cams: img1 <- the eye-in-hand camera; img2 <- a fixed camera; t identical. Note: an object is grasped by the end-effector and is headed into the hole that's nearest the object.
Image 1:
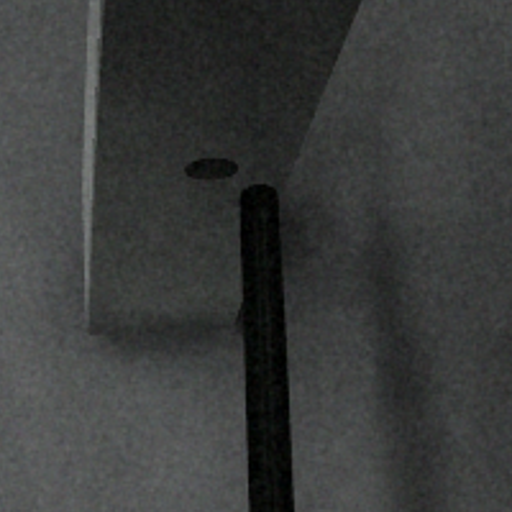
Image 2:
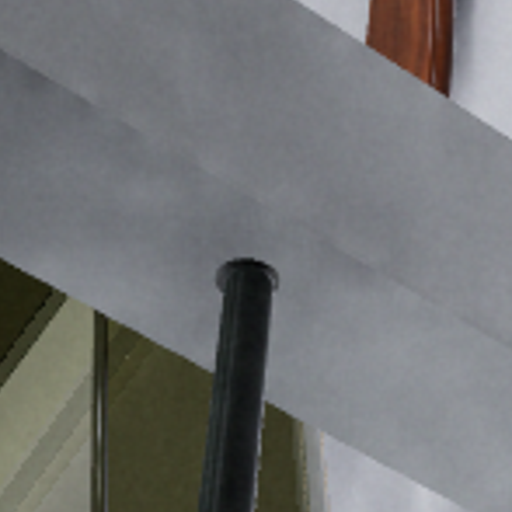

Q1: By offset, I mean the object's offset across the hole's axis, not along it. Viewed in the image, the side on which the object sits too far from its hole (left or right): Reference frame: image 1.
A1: Right
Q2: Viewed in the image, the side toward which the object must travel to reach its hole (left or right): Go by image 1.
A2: Left
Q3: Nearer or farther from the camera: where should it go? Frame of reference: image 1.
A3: farther
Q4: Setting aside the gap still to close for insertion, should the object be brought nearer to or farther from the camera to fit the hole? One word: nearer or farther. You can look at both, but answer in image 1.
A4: farther
